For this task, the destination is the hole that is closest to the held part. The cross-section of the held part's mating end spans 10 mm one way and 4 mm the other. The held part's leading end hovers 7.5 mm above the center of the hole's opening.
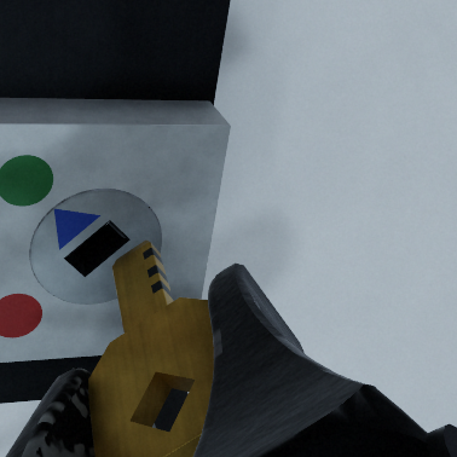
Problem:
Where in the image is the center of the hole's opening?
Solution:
(97, 248)
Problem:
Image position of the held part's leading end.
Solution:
(133, 252)
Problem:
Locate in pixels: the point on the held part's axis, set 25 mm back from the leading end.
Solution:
(152, 330)
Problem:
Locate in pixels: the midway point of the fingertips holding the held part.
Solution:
(180, 372)
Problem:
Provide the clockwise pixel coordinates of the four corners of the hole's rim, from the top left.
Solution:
(67, 258), (109, 223), (126, 239), (85, 273)
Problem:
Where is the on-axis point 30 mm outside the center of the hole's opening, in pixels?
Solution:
(128, 335)
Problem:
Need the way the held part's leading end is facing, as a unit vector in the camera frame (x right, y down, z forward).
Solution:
[-0.15, -0.42, 0.90]
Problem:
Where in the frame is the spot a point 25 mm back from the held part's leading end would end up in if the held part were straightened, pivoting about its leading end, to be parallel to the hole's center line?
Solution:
(165, 326)
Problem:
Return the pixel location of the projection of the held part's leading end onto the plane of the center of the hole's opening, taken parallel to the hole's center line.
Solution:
(125, 233)
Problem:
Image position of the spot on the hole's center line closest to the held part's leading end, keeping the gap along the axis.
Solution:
(104, 267)
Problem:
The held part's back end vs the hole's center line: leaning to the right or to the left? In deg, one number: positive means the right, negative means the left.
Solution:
-6
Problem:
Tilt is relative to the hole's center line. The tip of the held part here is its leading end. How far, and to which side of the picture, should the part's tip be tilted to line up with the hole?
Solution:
6° to the left
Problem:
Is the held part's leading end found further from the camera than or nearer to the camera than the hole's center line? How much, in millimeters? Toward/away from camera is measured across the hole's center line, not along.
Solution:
0.9 mm nearer
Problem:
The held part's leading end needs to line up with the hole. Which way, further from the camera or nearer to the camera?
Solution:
further
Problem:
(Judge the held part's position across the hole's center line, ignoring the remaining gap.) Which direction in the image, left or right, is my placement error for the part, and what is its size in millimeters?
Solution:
Right, 7.1 mm
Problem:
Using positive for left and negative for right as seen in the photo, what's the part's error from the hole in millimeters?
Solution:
-7.1 mm
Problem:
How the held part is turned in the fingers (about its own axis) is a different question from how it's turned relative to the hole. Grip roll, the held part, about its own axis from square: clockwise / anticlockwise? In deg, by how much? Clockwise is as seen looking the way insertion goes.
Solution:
1 degree clockwise
